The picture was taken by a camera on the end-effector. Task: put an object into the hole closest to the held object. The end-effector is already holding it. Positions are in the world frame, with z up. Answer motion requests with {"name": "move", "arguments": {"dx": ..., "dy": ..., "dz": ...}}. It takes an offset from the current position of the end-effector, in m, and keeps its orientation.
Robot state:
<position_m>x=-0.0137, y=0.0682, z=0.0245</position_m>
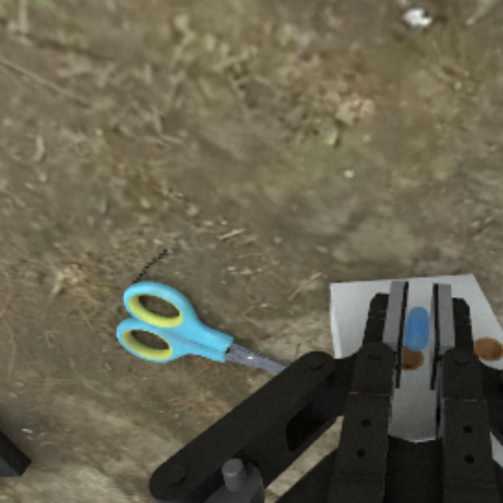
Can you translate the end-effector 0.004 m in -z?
{"name": "move", "arguments": {"dx": 0.0000, "dy": 0.0000, "dz": -0.0040}}
